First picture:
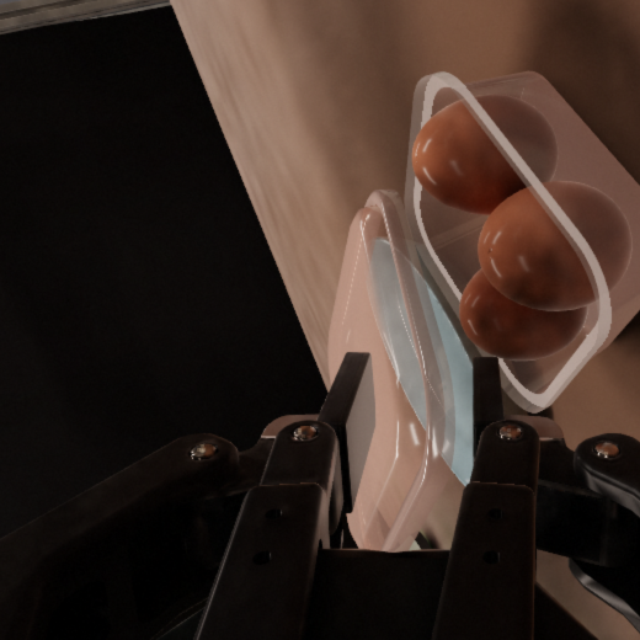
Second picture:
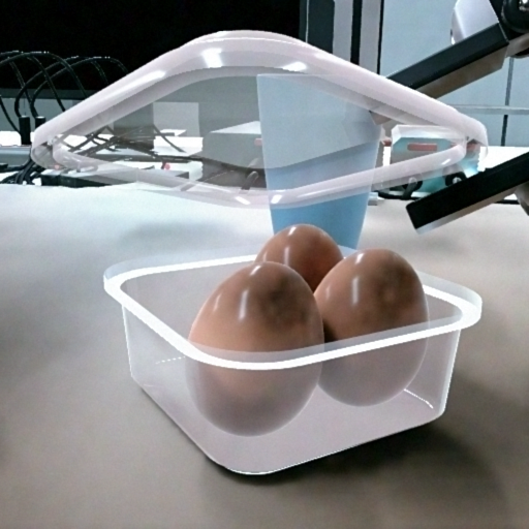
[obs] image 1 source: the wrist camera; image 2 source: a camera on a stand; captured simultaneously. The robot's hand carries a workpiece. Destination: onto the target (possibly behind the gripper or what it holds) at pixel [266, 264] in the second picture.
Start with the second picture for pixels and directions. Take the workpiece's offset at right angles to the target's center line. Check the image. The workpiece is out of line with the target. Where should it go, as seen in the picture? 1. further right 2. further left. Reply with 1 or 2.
1
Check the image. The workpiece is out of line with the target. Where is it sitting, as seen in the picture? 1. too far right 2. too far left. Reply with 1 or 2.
2
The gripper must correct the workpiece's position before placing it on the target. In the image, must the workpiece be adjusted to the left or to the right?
To the right
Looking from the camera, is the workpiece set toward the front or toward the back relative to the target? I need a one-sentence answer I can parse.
It is set toward the front.
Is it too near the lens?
Yes
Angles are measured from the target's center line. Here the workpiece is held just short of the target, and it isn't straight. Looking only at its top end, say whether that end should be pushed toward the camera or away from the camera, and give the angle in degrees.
Toward the camera, 22°
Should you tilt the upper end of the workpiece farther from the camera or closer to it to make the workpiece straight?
closer
